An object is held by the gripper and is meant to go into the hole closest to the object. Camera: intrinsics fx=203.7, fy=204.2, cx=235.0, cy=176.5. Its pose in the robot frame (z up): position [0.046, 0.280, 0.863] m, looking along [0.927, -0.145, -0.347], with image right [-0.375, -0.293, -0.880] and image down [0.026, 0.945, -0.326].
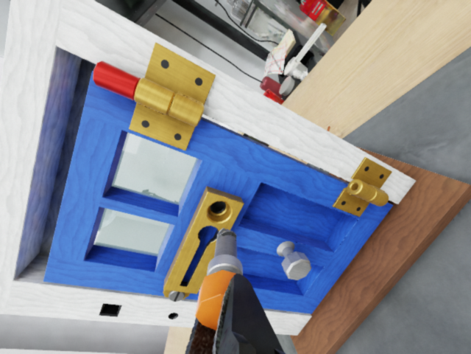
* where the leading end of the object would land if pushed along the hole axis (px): (221, 209)
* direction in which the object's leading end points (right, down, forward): [-0.01, -0.34, 0.94]
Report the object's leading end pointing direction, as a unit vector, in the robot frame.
[0.87, -0.46, -0.20]
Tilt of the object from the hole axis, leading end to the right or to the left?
right
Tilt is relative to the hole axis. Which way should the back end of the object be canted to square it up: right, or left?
It should be canted right.
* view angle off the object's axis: 35°
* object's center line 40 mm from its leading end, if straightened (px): (242, 283)
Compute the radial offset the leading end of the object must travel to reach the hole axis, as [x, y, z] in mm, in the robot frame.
[1.0, 2.2, 0.2]
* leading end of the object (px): (226, 230)
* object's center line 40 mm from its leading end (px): (224, 282)
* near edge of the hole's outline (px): (216, 202)
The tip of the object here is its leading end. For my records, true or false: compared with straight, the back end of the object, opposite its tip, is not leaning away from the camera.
True
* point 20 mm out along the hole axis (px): (223, 228)
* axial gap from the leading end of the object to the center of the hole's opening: 25 mm
